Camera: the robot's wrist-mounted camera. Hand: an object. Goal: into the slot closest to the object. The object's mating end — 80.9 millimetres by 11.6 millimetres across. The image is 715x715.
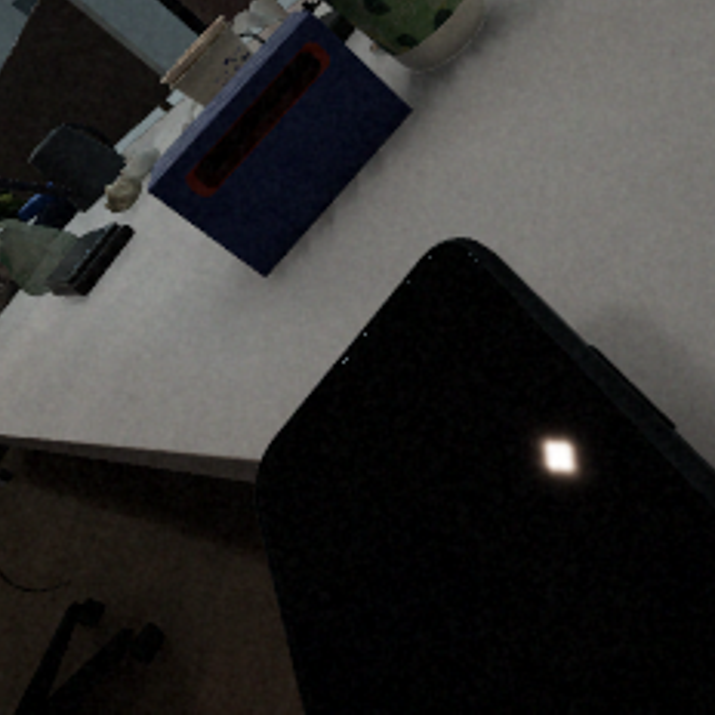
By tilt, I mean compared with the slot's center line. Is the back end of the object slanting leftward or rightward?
It slants rightward.
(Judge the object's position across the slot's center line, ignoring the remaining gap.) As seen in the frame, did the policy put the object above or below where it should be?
Below
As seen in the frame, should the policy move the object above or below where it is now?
Above
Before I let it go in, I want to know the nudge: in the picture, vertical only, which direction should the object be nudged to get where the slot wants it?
Up
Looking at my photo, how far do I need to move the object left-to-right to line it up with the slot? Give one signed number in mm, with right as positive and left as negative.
-4.7 mm
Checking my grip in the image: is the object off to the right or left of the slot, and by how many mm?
Right, 4.7 mm
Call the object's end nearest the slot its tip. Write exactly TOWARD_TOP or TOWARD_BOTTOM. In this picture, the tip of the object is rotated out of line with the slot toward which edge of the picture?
TOWARD_TOP
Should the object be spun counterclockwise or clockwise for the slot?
Clockwise
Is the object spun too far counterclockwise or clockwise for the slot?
Counterclockwise
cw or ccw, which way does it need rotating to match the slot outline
cw
